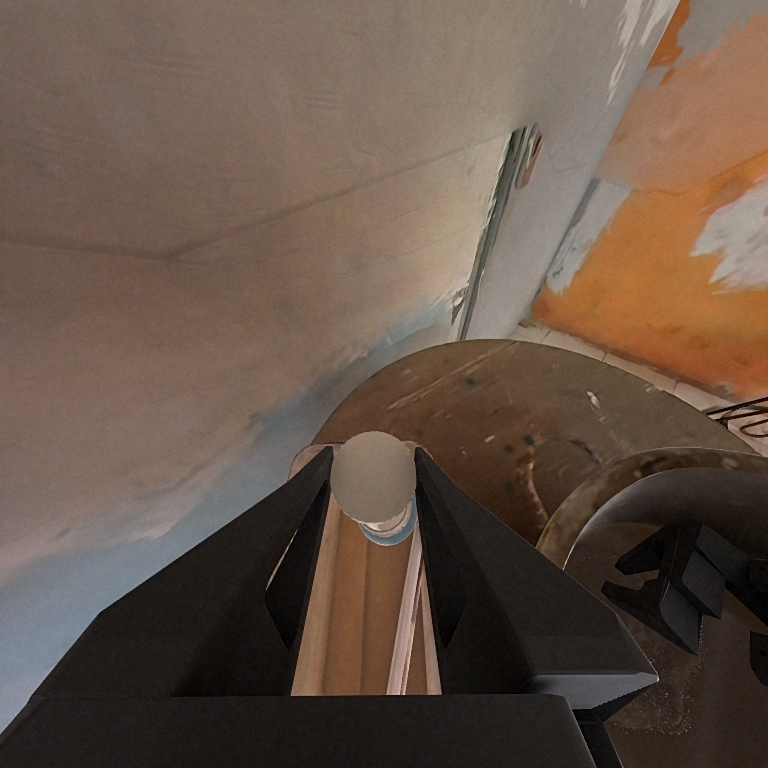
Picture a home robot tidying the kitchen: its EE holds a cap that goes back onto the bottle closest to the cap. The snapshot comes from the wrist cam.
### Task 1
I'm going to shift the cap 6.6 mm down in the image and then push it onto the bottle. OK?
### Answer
No. Swing the cap's back end 7° left, pivoting on its leading end. Then make that move, and push it straight on.

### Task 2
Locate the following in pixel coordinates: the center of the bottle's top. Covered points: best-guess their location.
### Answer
x=381, y=501

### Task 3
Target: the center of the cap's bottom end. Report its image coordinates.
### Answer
x=373, y=478

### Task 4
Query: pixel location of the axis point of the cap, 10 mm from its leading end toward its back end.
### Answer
x=373, y=473

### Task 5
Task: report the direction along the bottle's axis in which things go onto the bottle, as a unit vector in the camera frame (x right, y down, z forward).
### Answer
[0.10, 0.55, 0.83]

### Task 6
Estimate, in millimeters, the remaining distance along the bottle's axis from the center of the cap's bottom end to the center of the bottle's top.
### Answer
Hard to tell when looking along the axis: about 23 to 40 mm. A side view would settle it.

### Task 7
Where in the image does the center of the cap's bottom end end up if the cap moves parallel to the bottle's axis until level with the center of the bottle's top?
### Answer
x=381, y=489

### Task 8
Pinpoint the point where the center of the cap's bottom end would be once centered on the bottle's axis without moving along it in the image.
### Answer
x=373, y=492

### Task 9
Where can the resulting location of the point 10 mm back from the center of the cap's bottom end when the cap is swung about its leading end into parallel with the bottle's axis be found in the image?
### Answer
x=371, y=474
